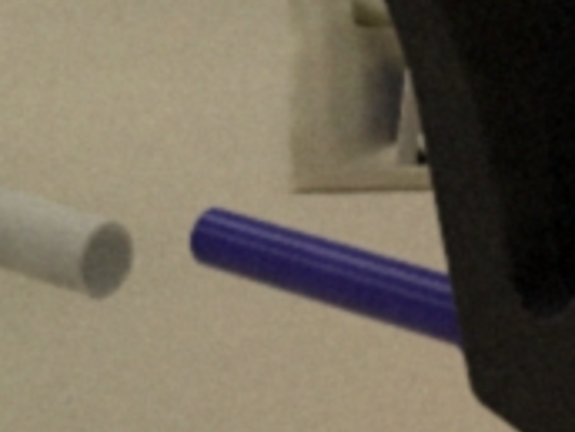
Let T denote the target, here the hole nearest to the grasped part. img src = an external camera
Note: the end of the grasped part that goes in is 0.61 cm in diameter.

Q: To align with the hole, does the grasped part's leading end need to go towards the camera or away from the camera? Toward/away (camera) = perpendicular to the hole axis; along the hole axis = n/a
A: Away
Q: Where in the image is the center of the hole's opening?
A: [105, 260]
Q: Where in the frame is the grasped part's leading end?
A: [211, 237]
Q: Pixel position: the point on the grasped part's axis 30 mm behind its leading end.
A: [432, 303]
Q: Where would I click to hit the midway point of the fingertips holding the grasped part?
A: [563, 417]
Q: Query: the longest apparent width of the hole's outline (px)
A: 66 px
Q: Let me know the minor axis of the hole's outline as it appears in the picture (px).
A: 44 px
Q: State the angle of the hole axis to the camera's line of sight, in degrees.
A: 48 degrees
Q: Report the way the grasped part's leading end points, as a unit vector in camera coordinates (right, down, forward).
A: [-0.73, -0.23, 0.64]
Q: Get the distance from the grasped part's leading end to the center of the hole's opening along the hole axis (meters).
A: 0.0151 m
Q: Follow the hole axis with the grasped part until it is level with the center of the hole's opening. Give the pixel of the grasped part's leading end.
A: [103, 203]
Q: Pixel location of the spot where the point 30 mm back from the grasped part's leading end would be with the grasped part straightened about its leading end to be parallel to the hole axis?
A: [440, 307]
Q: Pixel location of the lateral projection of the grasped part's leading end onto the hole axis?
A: [212, 295]
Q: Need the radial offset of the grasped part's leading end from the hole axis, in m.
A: 0.0062 m
